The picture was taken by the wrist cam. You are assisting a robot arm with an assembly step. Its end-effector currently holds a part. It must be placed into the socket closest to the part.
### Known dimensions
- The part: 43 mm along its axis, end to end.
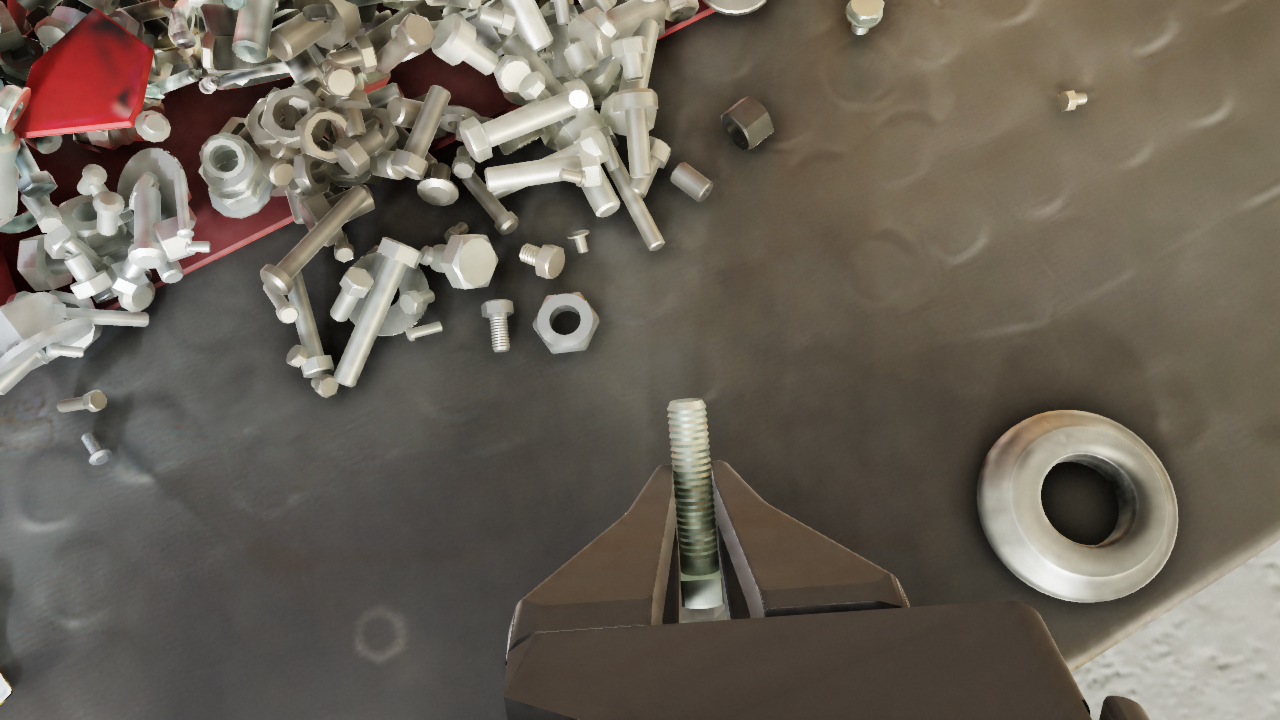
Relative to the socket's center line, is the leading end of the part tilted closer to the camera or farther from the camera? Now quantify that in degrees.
8° closer

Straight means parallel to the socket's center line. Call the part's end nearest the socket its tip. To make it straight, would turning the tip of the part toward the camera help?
No

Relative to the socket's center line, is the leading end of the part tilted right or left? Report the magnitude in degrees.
1° right

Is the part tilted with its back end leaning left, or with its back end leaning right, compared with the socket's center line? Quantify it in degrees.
1° left

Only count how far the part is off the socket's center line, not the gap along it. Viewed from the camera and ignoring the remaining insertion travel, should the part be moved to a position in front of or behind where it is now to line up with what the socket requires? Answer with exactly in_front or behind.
behind

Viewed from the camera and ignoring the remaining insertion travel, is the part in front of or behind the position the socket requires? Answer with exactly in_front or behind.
in_front
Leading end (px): (702, 598)
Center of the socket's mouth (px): (693, 603)
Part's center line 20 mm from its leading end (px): (695, 507)
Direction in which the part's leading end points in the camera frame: [0.09, 0.99, 0.07]
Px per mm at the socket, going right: 4.6
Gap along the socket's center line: 3 mm
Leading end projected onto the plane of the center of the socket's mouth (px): (703, 610)
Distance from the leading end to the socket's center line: 4 mm
